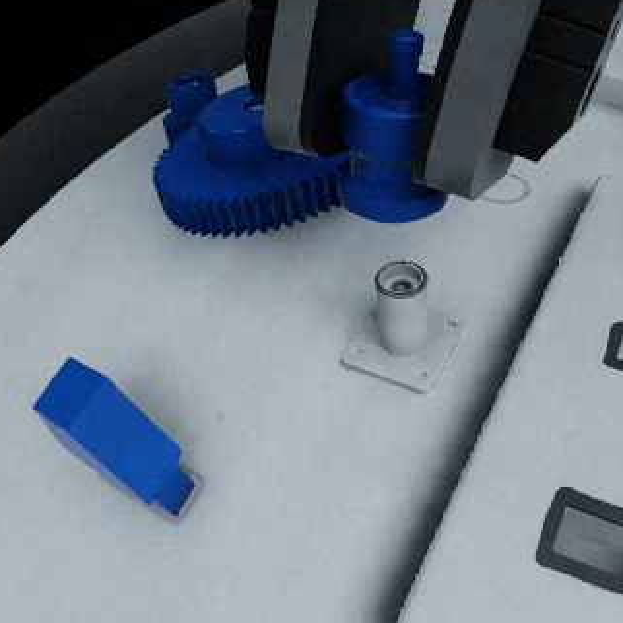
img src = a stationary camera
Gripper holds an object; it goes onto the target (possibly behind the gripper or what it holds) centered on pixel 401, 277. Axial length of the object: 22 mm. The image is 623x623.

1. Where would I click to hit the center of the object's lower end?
(393, 191)
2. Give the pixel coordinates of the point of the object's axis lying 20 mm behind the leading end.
(405, 50)
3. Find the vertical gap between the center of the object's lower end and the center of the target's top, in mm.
17 mm
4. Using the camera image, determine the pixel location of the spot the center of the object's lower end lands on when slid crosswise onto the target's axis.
(399, 185)
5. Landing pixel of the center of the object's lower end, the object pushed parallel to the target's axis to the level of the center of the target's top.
(397, 283)
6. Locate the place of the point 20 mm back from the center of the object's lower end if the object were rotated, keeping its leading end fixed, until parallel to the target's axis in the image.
(393, 48)
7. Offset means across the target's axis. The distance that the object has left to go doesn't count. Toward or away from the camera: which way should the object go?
Away from the camera
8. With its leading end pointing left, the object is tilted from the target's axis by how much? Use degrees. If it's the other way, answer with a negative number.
4
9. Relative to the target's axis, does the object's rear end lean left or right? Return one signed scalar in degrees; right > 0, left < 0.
4
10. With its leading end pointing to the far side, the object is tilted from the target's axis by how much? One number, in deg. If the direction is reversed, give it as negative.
2
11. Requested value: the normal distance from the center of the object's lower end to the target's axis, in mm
2 mm
